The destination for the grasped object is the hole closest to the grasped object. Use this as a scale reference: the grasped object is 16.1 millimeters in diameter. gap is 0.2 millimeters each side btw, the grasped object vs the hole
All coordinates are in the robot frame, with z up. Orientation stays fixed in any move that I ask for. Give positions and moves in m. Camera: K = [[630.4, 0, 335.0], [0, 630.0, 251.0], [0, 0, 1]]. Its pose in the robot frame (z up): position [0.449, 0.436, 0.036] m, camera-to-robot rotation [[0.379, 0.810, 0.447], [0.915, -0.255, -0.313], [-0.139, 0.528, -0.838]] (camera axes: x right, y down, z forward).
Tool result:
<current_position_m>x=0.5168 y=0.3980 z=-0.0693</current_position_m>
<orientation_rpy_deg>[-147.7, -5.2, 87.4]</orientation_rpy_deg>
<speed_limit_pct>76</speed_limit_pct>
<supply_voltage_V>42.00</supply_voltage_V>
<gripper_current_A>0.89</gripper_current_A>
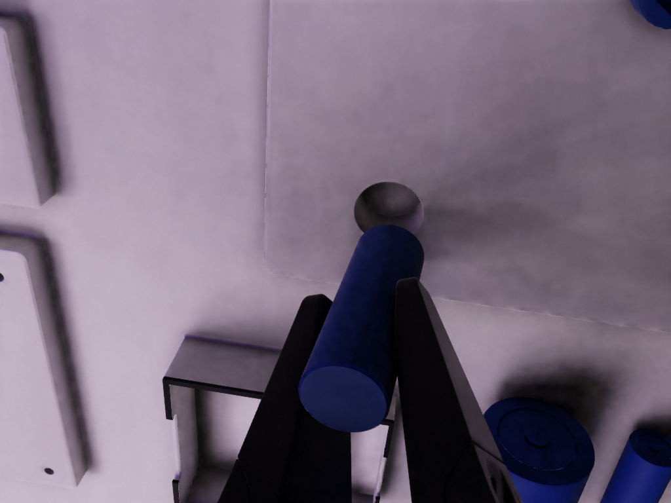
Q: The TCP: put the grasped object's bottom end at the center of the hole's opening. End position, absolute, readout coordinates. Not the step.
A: x=0.5117 y=0.3987 z=-0.0799
